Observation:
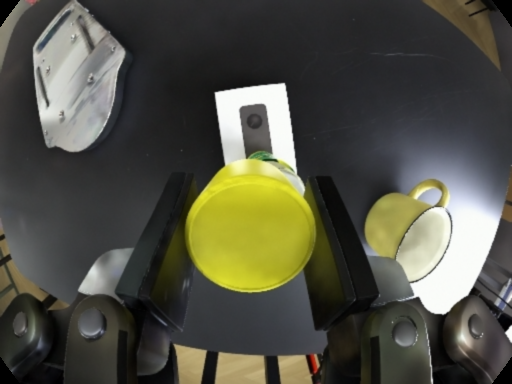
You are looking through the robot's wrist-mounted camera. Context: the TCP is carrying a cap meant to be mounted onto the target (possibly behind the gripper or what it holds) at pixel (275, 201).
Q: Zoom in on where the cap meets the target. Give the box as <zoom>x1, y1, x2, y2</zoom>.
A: <zoom>160, 80, 350, 270</zoom>
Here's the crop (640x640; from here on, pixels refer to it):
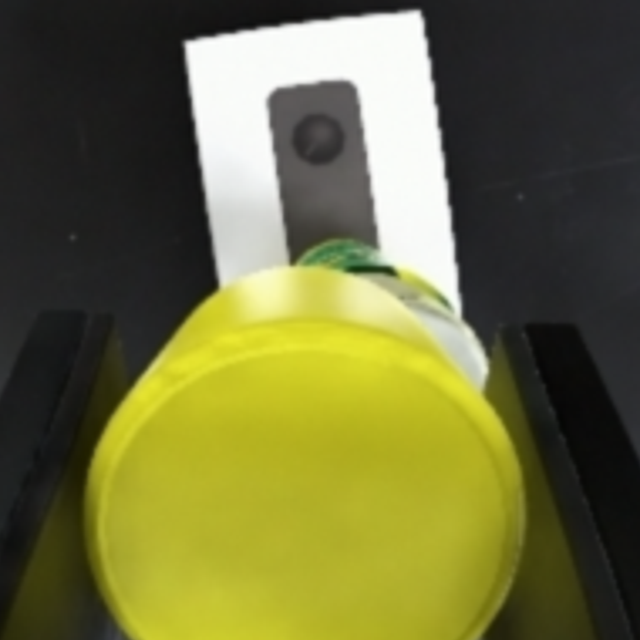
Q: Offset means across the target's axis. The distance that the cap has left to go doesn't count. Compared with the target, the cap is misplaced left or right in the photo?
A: Left
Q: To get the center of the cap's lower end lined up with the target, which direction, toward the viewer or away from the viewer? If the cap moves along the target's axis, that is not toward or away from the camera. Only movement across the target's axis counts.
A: away
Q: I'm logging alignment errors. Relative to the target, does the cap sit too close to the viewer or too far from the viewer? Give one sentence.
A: It sits too close to the viewer.
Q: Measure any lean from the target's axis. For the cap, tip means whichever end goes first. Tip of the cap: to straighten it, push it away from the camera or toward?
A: Away
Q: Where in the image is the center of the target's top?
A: (389, 410)
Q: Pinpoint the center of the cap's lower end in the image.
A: (302, 413)
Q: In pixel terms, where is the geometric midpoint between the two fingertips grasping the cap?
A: (305, 401)
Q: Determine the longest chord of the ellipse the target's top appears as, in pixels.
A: 214 px
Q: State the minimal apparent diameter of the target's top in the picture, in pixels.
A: 200 px
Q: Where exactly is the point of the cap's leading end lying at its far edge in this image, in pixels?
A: (331, 540)
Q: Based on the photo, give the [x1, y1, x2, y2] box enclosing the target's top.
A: [281, 302, 493, 509]
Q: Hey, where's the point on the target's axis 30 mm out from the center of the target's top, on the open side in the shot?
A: (434, 521)
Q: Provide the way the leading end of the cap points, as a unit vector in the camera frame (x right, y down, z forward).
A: [-0.04, -0.26, 0.97]
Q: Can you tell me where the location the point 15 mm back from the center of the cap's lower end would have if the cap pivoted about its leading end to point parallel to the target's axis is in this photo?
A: (301, 464)
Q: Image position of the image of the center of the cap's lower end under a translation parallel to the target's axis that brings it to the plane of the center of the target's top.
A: (302, 393)
